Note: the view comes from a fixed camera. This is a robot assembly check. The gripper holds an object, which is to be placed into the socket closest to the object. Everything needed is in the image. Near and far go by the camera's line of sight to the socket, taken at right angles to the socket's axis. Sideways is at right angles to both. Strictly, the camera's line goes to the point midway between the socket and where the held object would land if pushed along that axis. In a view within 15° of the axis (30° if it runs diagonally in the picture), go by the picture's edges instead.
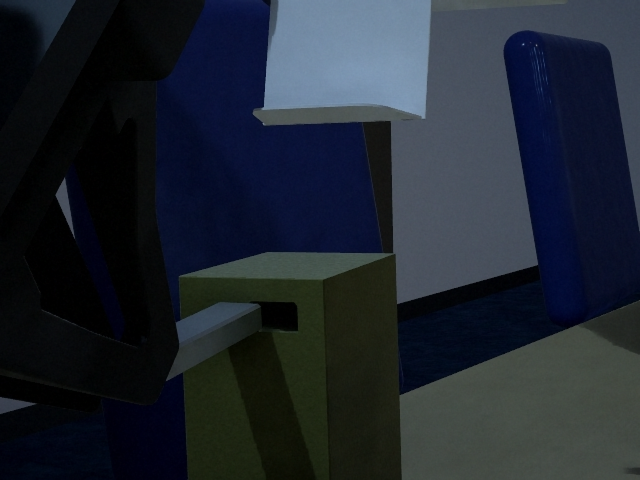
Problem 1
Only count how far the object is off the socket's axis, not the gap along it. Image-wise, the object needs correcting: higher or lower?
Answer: Lower
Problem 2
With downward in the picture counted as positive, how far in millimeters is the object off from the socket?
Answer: -3.2 mm
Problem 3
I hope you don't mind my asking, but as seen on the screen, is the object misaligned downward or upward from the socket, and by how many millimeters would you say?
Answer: Upward, 3.2 mm
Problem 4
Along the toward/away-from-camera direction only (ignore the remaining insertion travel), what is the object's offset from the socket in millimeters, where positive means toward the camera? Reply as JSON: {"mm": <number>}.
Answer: {"mm": -7.6}
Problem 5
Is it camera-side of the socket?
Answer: No.
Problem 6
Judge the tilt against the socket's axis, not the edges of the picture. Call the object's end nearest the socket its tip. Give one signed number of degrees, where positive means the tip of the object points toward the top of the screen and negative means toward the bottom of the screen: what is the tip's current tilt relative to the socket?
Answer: 3
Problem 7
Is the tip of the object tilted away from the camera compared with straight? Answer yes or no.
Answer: no
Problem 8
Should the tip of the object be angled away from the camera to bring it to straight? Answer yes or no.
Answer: yes
